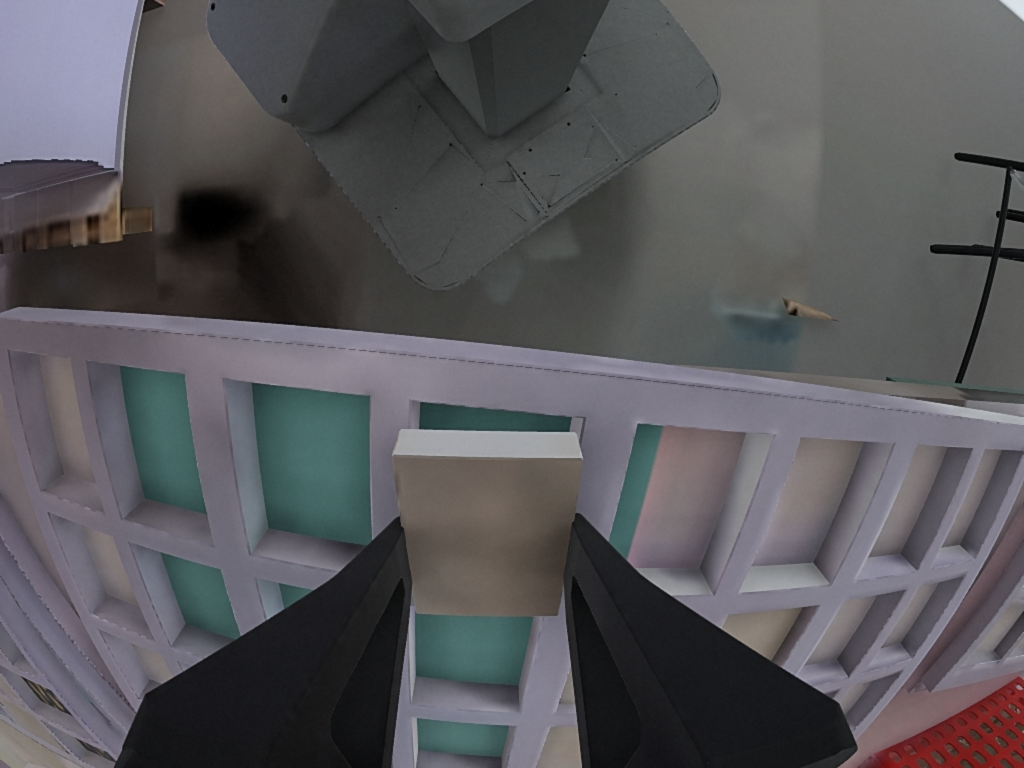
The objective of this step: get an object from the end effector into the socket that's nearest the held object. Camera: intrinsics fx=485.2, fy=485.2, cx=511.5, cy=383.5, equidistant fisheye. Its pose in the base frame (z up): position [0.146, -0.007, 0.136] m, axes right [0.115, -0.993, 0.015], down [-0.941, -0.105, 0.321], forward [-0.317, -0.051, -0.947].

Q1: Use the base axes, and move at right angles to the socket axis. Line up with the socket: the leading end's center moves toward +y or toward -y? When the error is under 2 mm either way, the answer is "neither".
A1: neither

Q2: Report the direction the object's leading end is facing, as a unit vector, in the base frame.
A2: [0.15, 0.03, -0.99]

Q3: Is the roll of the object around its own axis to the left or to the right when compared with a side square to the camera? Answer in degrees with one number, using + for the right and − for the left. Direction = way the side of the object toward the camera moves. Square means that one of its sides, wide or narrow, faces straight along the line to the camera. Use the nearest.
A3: -1

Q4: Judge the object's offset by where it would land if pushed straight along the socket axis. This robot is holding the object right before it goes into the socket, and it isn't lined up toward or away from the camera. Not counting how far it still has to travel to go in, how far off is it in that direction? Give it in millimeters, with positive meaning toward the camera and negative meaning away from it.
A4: +2 mm

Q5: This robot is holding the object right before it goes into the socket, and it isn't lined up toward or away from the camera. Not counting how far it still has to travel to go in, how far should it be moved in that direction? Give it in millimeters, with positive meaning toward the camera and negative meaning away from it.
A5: -2 mm

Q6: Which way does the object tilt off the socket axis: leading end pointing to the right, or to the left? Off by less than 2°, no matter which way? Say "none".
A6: none

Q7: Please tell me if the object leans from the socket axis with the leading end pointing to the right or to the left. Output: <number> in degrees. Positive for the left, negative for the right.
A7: 1

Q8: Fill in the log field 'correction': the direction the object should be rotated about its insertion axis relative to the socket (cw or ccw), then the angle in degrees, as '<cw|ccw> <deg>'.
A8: cw 5

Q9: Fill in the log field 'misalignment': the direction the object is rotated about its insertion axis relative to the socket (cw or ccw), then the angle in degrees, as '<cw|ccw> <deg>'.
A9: ccw 5

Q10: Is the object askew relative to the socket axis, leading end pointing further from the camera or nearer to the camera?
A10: Nearer

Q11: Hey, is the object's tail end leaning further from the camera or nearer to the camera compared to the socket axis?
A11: Further

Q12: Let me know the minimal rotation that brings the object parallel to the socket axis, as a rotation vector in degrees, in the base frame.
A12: [-1, 9, 0]

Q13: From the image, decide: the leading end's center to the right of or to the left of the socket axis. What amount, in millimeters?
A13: 0 mm

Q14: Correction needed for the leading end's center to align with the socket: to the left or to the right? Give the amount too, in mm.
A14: 0 mm
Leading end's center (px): (487, 521)
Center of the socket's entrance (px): (486, 510)
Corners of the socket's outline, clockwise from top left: (410, 399), (584, 417), (548, 595), (407, 582)
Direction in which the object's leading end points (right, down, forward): [-0.02, -0.46, 0.89]
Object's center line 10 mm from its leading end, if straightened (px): (486, 546)
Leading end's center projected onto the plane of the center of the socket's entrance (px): (488, 504)
